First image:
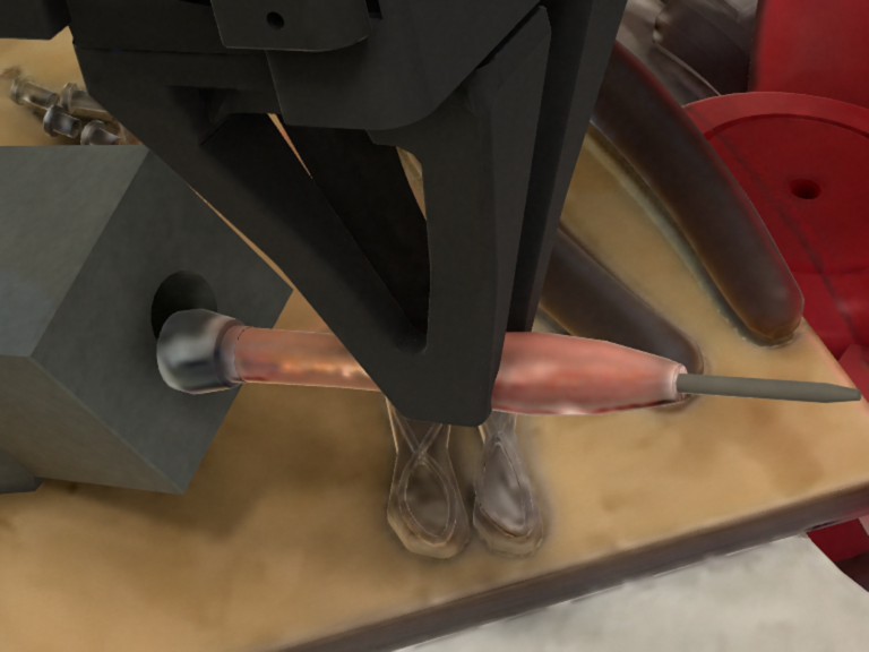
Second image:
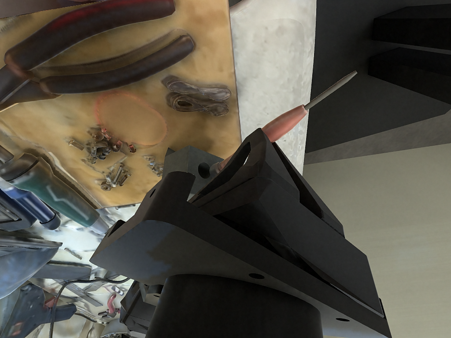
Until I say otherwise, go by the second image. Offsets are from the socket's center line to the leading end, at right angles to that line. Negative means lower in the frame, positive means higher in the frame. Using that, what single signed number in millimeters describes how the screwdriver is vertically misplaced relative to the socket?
-5 mm
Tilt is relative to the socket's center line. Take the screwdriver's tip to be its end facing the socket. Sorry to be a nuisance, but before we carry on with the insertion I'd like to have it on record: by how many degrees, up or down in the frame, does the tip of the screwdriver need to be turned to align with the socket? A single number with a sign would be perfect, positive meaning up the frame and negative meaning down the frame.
+14°
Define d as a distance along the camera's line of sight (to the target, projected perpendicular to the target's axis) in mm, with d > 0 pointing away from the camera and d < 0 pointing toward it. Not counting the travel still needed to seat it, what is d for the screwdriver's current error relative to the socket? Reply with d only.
6
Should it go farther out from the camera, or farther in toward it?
Farther in toward the camera, 6 mm.
